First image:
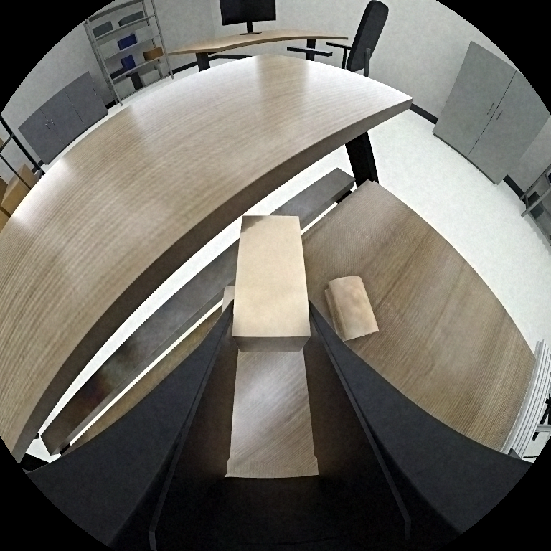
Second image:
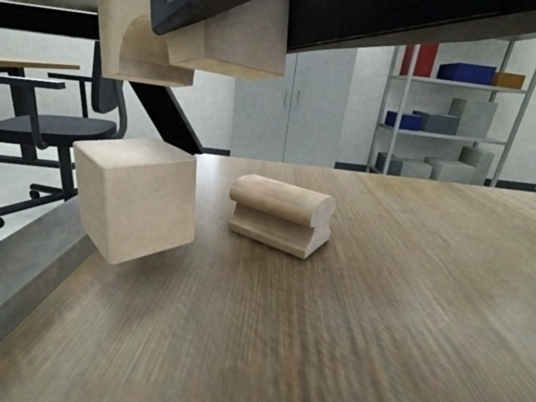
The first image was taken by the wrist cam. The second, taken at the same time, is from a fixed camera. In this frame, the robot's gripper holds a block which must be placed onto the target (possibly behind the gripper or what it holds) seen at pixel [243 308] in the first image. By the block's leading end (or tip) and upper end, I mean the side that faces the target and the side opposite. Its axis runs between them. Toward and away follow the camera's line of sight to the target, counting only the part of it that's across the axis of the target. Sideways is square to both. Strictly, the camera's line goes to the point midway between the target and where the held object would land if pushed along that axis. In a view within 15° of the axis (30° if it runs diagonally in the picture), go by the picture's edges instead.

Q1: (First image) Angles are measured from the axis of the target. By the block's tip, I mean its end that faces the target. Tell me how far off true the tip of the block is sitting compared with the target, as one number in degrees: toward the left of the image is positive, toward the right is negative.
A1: 6.4°

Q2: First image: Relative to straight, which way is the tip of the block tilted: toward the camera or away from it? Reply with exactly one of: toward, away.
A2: toward

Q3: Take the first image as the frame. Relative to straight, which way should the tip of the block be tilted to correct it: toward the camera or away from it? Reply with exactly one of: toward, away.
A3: away

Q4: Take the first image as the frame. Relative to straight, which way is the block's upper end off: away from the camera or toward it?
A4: Its upper end is off away from the camera.

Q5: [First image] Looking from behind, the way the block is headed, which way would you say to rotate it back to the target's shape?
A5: Clockwise.

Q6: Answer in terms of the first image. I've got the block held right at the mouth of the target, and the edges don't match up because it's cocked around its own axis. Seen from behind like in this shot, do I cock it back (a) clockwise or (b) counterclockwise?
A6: a

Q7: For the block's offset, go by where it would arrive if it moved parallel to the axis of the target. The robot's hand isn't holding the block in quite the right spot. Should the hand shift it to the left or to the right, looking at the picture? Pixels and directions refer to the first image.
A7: It should shift it to the left.

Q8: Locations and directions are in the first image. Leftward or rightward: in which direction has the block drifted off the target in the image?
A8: Rightward
